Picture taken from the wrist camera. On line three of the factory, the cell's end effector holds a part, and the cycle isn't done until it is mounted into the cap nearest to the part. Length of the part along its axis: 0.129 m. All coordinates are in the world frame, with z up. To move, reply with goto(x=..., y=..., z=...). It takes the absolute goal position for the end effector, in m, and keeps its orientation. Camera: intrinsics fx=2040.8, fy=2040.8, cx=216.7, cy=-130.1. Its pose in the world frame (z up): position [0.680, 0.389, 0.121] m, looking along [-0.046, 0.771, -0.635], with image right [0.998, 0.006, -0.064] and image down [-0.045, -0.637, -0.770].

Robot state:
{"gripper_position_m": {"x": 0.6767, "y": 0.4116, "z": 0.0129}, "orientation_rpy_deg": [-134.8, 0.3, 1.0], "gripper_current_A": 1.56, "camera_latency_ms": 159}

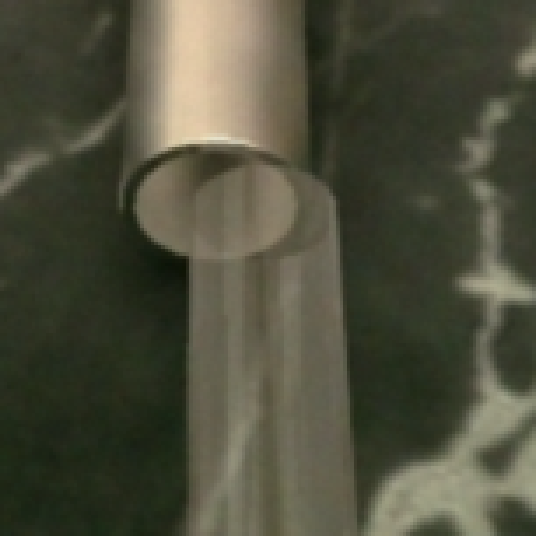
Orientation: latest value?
[-134.8, 0.3, 1.0]
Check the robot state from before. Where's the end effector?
{"x": 0.6767, "y": 0.4116, "z": 0.0129}
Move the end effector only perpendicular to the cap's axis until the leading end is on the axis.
goto(x=0.6731, y=0.4116, z=0.0106)
